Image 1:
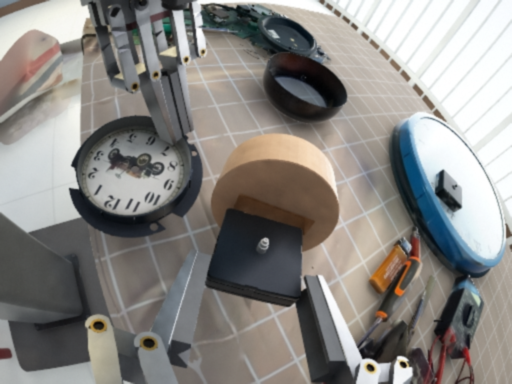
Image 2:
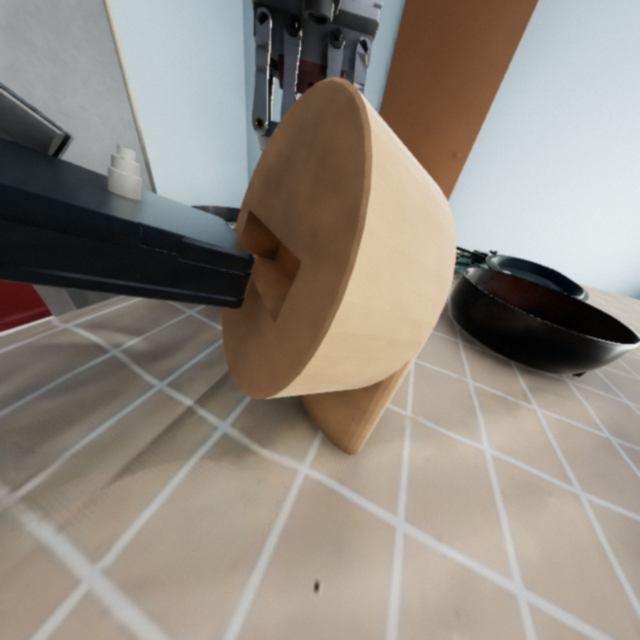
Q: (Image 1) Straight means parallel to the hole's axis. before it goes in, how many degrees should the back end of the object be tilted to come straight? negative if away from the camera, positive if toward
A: +2°
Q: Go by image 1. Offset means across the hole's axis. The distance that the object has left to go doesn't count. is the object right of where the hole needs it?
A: no
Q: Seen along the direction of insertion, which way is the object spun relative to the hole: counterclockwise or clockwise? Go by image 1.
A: It's spun counterclockwise.
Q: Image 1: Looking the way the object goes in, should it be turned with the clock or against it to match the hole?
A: With it
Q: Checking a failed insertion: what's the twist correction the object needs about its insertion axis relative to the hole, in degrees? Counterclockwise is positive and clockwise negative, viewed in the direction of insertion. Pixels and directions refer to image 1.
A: -4°
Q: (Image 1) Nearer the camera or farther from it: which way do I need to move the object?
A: Nearer the camera.
